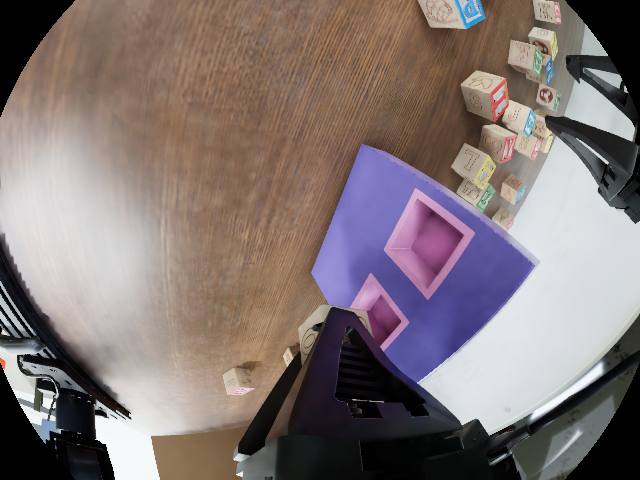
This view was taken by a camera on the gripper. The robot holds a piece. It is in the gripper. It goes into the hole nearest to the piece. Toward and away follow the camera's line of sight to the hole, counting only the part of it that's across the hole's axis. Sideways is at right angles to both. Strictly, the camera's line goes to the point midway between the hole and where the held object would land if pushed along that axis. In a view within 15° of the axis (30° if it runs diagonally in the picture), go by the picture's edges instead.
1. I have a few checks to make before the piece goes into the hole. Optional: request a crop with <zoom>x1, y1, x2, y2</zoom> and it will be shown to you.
<zoom>260, 240, 430, 410</zoom>
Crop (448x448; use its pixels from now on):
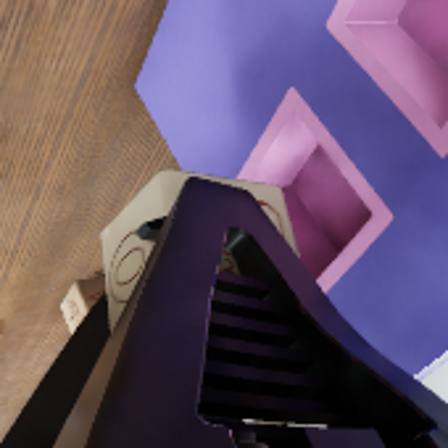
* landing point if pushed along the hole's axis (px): (309, 260)
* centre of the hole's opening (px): (299, 204)
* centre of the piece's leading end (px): (258, 276)

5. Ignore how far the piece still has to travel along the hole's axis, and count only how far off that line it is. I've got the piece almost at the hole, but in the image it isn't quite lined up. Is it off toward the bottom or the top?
bottom

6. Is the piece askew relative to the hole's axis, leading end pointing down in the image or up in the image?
down

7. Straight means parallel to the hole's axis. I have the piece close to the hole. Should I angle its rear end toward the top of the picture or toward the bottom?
Bottom
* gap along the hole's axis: 15 mm

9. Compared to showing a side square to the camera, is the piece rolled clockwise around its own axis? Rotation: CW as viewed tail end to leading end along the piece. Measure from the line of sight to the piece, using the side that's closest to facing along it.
no
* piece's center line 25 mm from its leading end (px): (156, 270)

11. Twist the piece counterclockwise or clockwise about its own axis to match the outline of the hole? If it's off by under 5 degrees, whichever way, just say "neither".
counterclockwise

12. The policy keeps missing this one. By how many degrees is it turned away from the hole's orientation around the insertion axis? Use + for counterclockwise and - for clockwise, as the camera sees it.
-9°
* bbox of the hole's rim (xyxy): [239, 109, 373, 295]
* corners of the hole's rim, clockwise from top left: (293, 109), (373, 214), (302, 295), (239, 195)
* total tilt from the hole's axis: 16 degrees
